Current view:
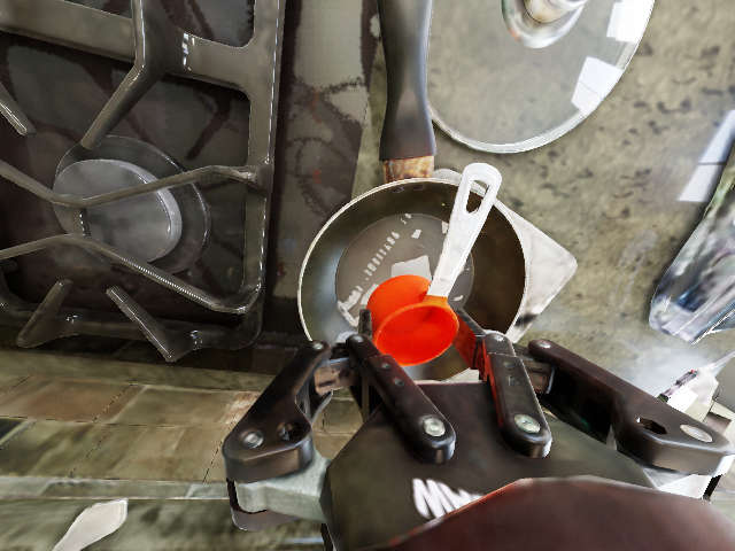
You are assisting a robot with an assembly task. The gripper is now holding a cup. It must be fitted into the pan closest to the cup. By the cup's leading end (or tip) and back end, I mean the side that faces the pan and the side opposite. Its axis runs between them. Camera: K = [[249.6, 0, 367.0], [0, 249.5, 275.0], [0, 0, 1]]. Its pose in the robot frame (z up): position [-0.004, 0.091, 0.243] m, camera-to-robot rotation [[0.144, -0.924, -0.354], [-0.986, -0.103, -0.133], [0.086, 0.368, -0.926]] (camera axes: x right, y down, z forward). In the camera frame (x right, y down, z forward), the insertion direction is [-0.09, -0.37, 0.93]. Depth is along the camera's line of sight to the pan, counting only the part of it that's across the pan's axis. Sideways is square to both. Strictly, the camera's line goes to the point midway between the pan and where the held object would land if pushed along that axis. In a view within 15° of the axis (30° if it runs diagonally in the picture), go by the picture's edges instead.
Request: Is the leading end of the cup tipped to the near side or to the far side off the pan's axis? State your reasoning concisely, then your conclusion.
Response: If it were straight, the cup would be seen about 31° from end-on
It's seen about 43° from end-on
Its back end leans 43 - 31 = 12° to the far side, so its leading end points to the near side
=> Near side

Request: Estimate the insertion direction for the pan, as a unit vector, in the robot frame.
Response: [0.00, 0.00, -1.00]

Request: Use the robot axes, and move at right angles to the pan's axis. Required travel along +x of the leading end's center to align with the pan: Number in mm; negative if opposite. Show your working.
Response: Move right ≈ 10.5 mm, along [0.58, -0.81, 0.00]
Move to the far side ≈ 25.2 mm, along [-0.81, -0.58, 0.00]
x: 10.5 × 0.58 + 25.2 × -0.81 = -14.3 mm
=> -14.3

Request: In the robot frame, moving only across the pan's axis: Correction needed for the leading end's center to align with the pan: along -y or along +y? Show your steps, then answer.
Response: Move right ≈ 10.5 mm, along [0.58, -0.81, 0.00]
Move to the far side ≈ 25.2 mm, along [-0.81, -0.58, 0.00]
y: 10.5 × -0.81 + 25.2 × -0.58 = -23.1 mm
=> -y

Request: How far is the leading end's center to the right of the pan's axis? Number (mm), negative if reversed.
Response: -10.5

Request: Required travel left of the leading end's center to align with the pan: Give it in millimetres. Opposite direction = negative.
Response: -10.5

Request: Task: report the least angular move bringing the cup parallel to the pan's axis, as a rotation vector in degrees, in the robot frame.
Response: [-6, 11, 0]

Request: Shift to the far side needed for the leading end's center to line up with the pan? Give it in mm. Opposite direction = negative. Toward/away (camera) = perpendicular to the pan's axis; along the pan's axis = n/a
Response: 25.2

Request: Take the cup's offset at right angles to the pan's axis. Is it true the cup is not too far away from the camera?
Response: Yes
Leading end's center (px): (401, 303)
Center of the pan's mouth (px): (415, 301)
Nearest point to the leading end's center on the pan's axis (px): (428, 323)
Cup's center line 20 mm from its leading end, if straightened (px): (408, 318)
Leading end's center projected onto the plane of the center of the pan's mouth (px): (392, 283)
